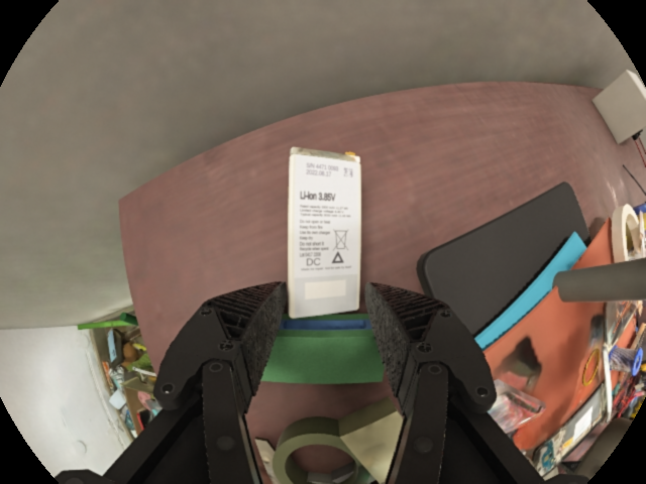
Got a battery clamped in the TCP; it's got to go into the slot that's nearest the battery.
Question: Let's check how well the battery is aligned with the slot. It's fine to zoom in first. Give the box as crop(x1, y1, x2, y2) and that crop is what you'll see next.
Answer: crop(120, 80, 450, 410)
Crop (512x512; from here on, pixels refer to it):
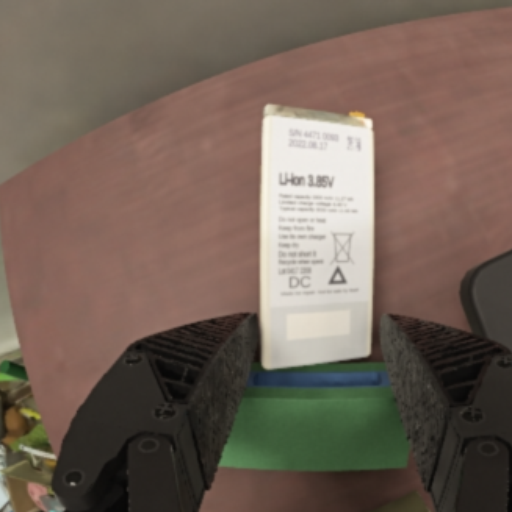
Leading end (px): (318, 362)
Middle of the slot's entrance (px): (317, 379)
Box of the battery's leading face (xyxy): [260, 354, 371, 371]
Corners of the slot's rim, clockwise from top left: (255, 372), (379, 372), (383, 385), (251, 385)
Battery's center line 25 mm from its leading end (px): (319, 297)
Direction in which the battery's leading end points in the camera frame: [-0.01, 1.00, 0.04]
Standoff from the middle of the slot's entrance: 7.7 mm
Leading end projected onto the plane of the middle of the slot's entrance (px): (318, 380)
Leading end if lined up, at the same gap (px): (317, 362)
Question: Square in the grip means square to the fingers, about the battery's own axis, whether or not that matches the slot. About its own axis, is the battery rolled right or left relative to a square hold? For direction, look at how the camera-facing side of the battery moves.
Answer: Right
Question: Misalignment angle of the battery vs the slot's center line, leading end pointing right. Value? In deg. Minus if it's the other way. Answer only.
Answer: -1
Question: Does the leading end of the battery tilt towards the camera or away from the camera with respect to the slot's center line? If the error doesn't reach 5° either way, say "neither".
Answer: Towards
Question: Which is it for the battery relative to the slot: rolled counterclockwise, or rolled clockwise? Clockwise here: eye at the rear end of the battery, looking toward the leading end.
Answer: Counterclockwise
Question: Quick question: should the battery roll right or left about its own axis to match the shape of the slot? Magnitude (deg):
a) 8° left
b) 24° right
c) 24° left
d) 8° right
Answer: c
